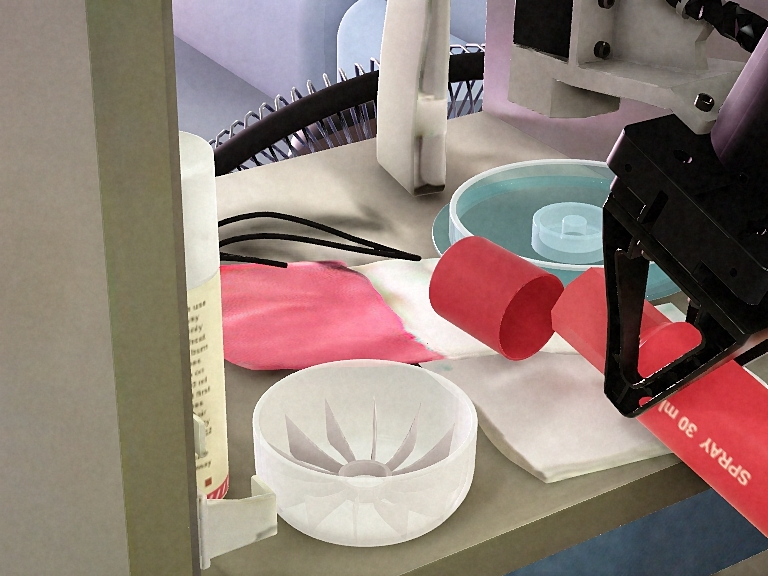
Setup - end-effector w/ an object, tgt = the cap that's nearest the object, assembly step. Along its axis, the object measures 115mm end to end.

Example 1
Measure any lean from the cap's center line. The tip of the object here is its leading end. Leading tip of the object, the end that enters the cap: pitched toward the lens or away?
Toward the lens
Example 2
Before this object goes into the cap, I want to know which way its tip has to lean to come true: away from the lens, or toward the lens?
Away from the lens
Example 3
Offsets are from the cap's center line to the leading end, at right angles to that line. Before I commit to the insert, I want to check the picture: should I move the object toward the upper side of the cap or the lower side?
Move it toward the lower side in the picture.
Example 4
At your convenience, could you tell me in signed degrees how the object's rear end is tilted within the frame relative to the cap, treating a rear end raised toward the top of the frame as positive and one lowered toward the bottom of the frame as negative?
-11°
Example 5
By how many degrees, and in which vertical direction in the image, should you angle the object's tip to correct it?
11° down
